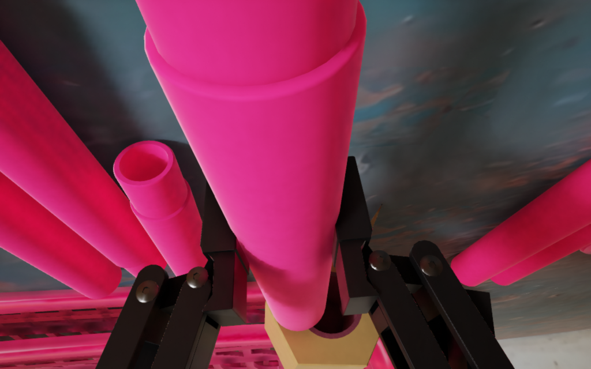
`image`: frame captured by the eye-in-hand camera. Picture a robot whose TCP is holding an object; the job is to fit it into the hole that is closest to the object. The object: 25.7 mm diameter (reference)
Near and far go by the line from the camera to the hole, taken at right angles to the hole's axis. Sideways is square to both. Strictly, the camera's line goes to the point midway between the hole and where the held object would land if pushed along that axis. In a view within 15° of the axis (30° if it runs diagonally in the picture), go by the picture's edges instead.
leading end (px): (298,301)
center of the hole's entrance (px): (329,303)
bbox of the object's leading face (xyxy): [270, 274, 325, 331]
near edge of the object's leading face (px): (285,328)
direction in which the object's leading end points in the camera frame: [0.04, 0.52, 0.86]
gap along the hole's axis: 1.8 mm
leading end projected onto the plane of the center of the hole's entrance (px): (297,302)
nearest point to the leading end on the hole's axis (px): (330,302)
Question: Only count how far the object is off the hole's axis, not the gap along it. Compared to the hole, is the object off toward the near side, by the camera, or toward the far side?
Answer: Toward the near side, 6.7 mm.
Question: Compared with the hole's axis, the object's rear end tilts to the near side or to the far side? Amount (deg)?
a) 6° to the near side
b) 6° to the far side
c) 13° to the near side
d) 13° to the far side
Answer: a
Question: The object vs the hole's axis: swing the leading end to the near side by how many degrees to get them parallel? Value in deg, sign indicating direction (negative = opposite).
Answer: 6
